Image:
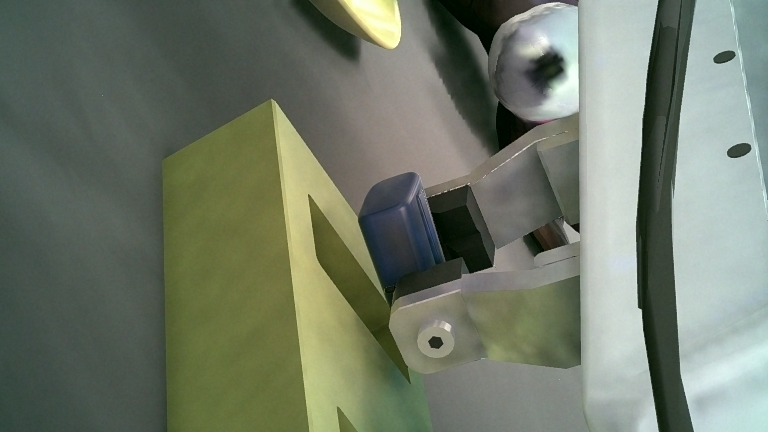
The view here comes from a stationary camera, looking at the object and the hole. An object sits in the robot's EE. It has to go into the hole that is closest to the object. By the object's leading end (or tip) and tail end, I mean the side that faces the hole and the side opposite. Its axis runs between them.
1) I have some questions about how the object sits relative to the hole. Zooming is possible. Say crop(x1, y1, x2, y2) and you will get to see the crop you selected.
crop(220, 62, 590, 432)
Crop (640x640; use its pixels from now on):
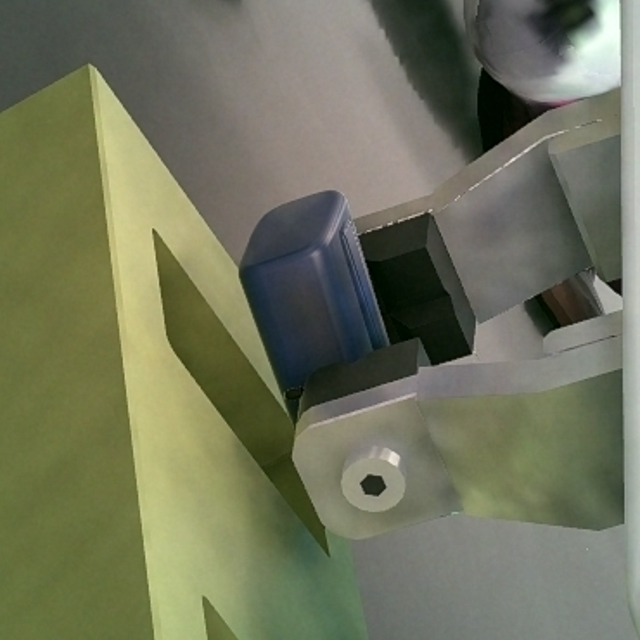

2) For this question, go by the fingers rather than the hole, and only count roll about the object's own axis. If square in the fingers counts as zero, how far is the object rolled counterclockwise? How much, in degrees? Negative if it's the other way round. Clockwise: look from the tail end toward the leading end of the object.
-9

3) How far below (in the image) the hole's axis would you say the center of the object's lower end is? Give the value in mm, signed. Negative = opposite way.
0.2

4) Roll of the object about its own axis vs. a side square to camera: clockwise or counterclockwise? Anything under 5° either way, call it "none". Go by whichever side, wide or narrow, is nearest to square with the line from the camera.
Counterclockwise

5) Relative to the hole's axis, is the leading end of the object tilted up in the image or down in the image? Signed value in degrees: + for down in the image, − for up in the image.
-13

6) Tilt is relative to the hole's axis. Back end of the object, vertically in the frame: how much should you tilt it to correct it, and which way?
13°, up

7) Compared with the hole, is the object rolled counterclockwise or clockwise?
Clockwise

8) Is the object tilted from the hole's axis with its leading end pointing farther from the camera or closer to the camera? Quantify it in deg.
3° farther
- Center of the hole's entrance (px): (241, 394)
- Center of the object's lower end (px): (287, 371)
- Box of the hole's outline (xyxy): [151, 223, 331, 566]
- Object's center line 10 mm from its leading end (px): (359, 352)
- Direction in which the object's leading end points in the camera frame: [-0.94, 0.25, 0.24]
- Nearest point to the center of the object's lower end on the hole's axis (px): (286, 370)
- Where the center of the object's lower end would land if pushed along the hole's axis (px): (242, 396)
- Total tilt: 14°
